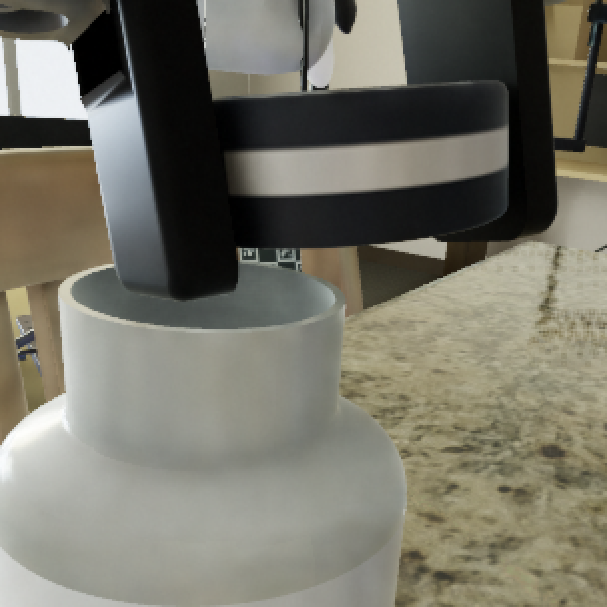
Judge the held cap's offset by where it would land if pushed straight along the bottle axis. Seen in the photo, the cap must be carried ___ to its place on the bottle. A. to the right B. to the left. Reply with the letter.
B

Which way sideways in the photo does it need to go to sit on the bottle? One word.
left

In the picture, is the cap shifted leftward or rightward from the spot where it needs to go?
It's shifted rightward.

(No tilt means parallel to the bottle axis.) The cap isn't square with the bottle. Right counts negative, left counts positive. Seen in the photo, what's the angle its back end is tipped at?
8°

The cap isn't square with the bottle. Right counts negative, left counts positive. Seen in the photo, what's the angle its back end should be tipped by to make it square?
-8°

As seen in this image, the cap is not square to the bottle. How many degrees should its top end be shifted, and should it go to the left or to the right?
8 degrees, to the right

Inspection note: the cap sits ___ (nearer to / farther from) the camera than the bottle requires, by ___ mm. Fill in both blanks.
Farther from, 10 mm

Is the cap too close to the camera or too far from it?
Too far
